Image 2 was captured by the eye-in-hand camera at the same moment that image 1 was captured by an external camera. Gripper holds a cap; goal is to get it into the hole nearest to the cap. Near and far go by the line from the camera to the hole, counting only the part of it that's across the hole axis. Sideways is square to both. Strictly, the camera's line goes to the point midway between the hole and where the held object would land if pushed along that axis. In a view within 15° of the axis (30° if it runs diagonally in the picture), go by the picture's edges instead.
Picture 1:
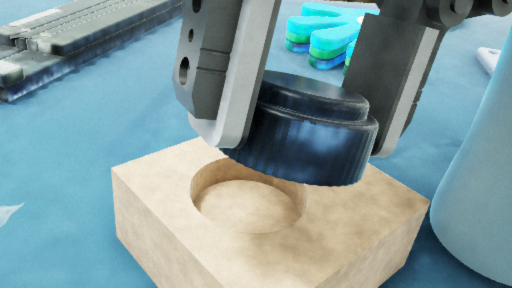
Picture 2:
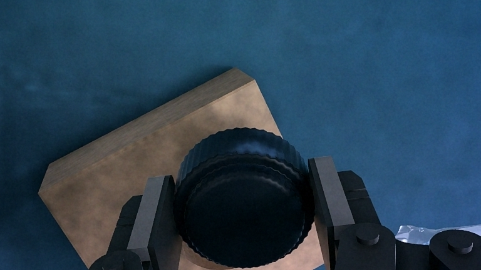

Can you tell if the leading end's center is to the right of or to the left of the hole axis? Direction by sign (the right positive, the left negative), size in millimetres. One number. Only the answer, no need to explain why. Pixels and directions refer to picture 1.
10
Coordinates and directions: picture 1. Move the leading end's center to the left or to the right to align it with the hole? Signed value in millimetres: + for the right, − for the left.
-10
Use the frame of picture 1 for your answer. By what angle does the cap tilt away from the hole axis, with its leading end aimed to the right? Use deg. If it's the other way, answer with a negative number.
-5
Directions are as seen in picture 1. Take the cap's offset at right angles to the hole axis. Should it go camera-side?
No.
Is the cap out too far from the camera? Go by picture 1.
No
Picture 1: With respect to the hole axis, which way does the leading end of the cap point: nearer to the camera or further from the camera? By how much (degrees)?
17° nearer
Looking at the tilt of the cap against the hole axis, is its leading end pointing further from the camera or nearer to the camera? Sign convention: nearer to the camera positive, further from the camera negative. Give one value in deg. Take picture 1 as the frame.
17
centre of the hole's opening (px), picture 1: [249, 190]
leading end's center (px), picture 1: [287, 155]
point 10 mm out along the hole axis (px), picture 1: [252, 167]
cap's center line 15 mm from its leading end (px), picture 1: [301, 103]
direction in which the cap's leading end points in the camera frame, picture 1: [-0.23, 0.93, 0.27]
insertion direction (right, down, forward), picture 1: [-0.11, 0.83, 0.54]
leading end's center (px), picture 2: [243, 185]
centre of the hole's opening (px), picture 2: [225, 219]
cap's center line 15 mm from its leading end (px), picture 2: [243, 213]
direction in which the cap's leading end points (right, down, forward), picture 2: [-0.01, -0.47, 0.88]
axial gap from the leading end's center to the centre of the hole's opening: 33 mm
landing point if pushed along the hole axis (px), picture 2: [223, 155]
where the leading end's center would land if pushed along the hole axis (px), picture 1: [272, 241]
